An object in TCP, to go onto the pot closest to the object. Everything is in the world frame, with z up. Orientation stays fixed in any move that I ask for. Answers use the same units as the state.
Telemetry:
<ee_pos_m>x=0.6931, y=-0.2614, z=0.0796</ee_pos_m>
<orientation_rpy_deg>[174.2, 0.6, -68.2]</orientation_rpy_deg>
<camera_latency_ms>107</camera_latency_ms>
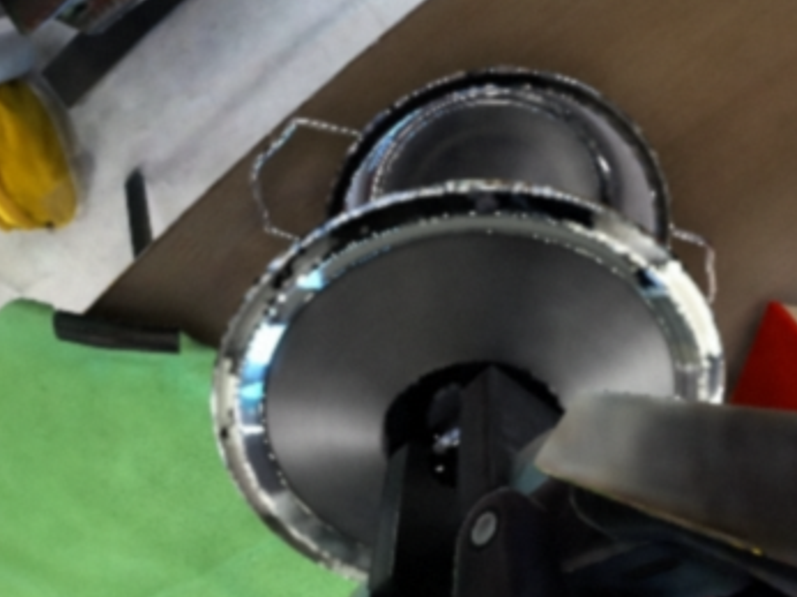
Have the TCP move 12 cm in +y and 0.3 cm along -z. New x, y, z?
x=0.6931, y=-0.1414, z=0.0766
